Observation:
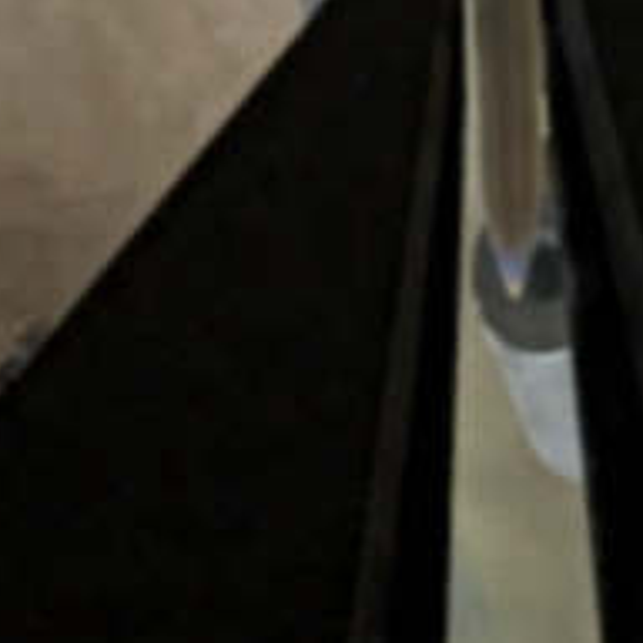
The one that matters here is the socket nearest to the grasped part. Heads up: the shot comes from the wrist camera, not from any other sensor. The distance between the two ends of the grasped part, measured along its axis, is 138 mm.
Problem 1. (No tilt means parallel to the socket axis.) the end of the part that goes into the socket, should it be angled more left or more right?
right

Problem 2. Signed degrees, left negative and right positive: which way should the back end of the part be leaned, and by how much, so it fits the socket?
-10°

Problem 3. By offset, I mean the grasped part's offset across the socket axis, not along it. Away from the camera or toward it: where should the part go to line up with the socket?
Away from it

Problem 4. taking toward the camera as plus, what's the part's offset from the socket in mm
+2.8 mm

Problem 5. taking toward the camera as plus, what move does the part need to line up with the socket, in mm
-2.8 mm

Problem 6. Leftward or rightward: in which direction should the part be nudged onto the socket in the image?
Rightward

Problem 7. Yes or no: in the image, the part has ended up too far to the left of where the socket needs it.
Yes

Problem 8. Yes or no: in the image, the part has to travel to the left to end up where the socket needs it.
No
